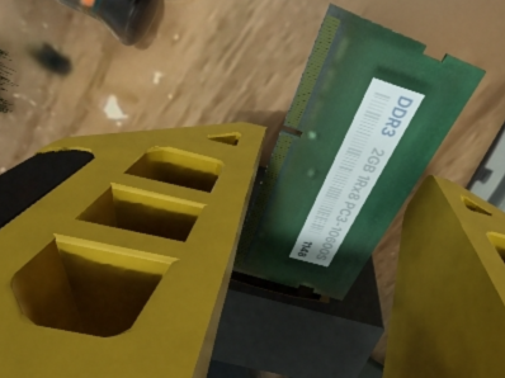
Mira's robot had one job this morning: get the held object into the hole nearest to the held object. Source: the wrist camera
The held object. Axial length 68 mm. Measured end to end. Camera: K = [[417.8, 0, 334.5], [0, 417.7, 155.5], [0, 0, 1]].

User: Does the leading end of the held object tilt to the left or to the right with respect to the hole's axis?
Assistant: Left
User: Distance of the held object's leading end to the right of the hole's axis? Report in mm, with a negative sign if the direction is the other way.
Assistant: +5.5
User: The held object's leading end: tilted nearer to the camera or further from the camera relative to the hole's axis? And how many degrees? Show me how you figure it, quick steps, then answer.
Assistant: If it were straight, the held object would be seen about 48° from end-on
It's seen about 42° from end-on
Its back end leans 48 - 42 = 6° nearer to the camera, so its leading end points further from the camera
Final answer: Further, 6°
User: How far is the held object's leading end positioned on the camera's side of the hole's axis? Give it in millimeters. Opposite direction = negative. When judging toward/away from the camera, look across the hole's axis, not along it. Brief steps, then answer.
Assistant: Leading end at (286, 283), hole at (265, 280)
Gap along the axis ≈ 9.0 mm
Pushed straight in, it lands at (276, 308)
Its miss has a component of 21.8 px nearer to the camera
Scale that way ≈ 2.69 px/mm
Offset = 21.8 / 2.69 = 8.1 mm
Final answer: +8.1
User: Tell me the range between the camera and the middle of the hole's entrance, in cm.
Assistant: 12.4 cm
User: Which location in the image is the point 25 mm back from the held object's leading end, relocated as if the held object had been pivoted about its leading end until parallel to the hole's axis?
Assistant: (319, 205)
